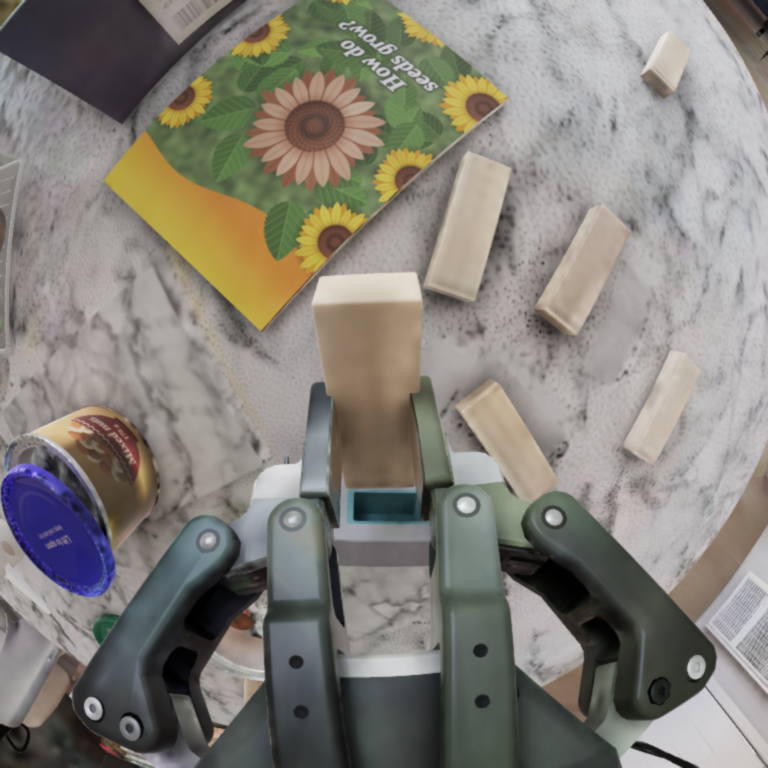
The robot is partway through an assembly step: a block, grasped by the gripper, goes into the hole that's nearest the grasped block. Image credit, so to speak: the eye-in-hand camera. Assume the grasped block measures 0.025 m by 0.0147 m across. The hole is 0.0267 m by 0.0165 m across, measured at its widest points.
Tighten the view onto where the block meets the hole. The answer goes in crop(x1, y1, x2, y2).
crop(190, 230, 550, 590)
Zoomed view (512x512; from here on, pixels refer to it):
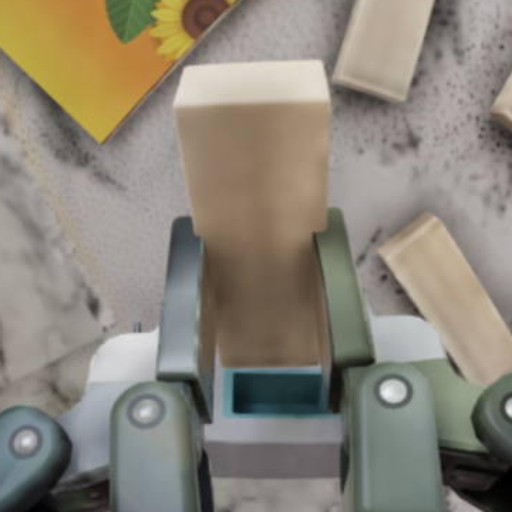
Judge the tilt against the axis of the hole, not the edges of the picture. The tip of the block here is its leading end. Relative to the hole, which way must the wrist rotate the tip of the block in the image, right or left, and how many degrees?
Left, 4.8 degrees
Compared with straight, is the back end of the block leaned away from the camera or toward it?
Toward the camera
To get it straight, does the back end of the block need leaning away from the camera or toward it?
Away from the camera
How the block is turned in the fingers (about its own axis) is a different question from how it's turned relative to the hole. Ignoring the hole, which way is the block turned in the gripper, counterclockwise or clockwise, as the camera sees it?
It's turned clockwise in the gripper.
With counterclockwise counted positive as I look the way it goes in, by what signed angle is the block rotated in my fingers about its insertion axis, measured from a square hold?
-2.4°
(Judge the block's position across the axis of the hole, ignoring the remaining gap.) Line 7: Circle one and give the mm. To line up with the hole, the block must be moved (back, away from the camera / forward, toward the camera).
Back, away from the camera, 0.9 mm
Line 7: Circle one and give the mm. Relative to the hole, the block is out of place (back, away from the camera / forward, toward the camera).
Forward, toward the camera, 0.9 mm
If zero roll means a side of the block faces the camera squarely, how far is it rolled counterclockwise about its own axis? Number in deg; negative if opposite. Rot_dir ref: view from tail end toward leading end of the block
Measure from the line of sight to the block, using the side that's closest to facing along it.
-2.8
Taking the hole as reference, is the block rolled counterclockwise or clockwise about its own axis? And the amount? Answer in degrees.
1.5° clockwise
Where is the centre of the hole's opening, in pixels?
(279, 393)
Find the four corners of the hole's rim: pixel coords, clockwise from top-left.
(232, 372), (323, 374), (330, 414), (232, 413)
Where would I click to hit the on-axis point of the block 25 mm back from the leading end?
(265, 282)
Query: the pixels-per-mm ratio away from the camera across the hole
2.5
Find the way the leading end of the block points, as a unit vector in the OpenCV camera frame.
[0.03, 0.74, 0.67]
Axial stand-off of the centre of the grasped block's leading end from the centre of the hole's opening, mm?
18.4 mm
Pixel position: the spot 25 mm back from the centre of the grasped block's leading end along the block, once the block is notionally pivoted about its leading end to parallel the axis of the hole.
(276, 264)
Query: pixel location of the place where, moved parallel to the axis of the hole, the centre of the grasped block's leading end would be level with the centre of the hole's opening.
(265, 394)
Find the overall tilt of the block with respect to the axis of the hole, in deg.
16.3
